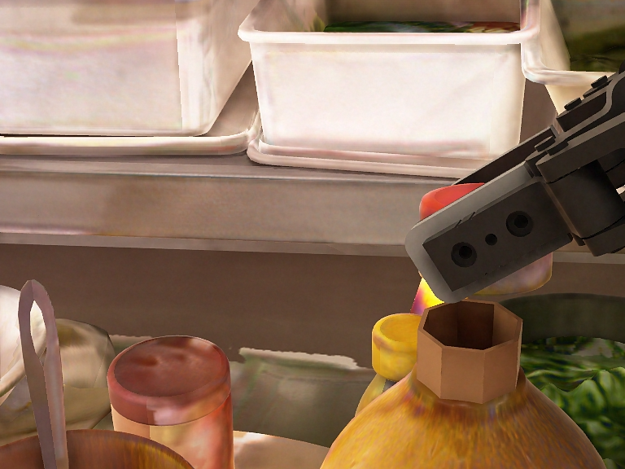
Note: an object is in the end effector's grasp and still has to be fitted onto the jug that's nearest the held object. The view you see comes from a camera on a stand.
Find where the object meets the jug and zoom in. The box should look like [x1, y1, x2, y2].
[360, 190, 580, 410]
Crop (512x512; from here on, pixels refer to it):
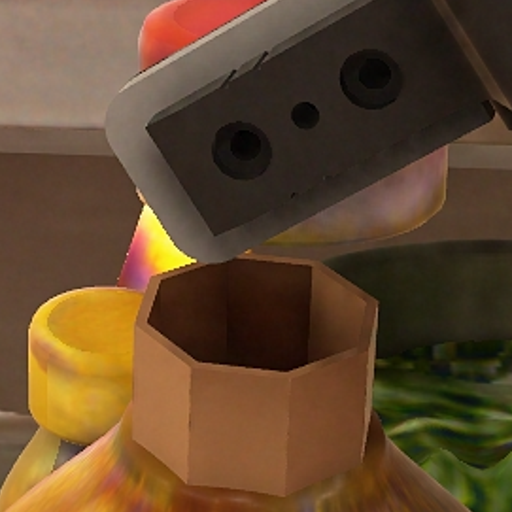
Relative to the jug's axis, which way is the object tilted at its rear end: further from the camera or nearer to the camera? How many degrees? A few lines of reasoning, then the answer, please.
If it were straight, the object would be seen about 61° from end-on
It's seen about 71° from end-on
Its rear end leans 71 - 61 = 10° further from the camera, so its leading end points nearer to the camera
Answer: further, 10°
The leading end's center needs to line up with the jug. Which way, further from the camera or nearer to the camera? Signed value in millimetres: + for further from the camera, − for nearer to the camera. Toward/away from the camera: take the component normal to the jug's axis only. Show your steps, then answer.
Leading end at [289, 198], jug at [257, 311]
Gap along the axis ≈ 18.3 mm
Pushed straight on, it lands at [283, 331]
Its miss has a component of 18.5 px nearer to the camera
Scale that way ≈ 4.35 px/mm
Offset = 18.5 / 4.35 = 4.3 mm
Answer: +4.3
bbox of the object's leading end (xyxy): [137, 151, 445, 250]
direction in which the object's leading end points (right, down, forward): [0.02, 0.96, 0.29]
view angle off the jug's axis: 59°
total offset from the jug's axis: 5.3 mm
